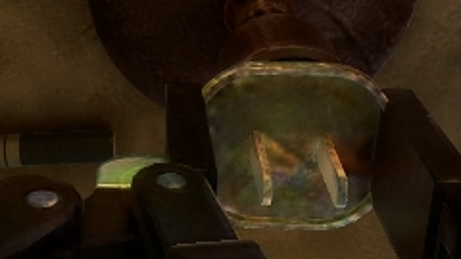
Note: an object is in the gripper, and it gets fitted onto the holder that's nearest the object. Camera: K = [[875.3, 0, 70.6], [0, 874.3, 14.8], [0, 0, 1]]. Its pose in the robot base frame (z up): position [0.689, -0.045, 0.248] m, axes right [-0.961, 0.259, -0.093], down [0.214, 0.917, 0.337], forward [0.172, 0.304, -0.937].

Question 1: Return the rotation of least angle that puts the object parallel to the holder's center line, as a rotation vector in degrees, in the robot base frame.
[1, 1, 0]

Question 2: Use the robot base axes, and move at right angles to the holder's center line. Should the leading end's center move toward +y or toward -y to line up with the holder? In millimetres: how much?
2 mm -y

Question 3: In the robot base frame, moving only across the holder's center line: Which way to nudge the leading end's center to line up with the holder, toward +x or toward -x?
-x

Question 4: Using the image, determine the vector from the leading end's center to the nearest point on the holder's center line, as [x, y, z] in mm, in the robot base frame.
[-2.0, -1.7, 0.0]

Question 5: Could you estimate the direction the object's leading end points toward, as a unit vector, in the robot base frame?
[0.02, -0.01, -1.00]

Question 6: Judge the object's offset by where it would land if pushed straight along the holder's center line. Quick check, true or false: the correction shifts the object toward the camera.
True

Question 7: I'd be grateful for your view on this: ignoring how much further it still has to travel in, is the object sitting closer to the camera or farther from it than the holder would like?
farther
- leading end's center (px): [287, 143]
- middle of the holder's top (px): [291, 117]
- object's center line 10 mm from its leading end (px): [296, 169]
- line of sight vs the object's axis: 30°
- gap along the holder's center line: 7 mm
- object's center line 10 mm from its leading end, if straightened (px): [295, 169]
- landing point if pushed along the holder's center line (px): [282, 127]
